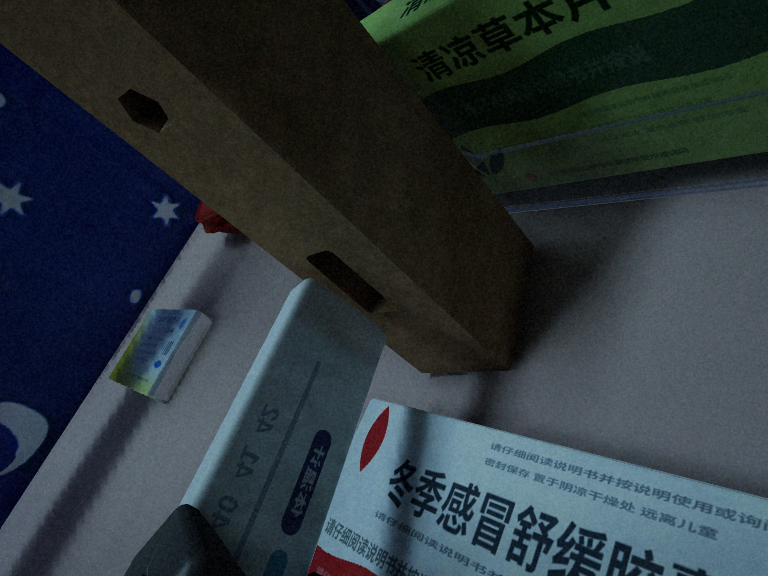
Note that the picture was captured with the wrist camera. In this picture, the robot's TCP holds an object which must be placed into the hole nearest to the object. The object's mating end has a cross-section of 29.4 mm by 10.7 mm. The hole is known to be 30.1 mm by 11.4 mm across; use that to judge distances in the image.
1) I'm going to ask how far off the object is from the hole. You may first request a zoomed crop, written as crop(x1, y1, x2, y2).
crop(80, 126, 530, 576)
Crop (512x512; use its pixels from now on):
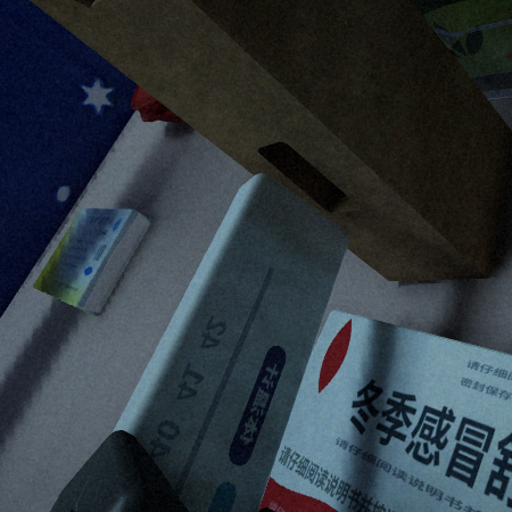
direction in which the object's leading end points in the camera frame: [0.27, -0.73, 0.62]

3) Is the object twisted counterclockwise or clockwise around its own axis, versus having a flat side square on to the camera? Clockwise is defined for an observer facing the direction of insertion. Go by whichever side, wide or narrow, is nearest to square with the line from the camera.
clockwise

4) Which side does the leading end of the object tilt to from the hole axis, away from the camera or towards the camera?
away

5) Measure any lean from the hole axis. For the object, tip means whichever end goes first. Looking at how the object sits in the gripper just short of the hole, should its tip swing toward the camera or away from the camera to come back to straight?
Its tip should swing 10° toward the camera.

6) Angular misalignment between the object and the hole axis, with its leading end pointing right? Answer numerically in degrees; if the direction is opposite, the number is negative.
2
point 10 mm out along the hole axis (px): [295, 215]

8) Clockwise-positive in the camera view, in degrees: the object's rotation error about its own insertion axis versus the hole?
-12°

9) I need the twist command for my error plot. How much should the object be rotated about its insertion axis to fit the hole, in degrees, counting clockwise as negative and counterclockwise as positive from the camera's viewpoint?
-12°
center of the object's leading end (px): [298, 208]
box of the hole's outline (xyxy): [257, 141, 360, 213]
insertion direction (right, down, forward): [0.28, -0.84, 0.47]

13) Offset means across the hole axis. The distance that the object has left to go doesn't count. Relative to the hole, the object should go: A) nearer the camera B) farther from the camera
A
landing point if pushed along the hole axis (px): [306, 186]
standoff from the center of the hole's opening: 6.2 mm
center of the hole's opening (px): [309, 180]
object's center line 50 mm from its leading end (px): [215, 404]
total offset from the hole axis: 3.6 mm
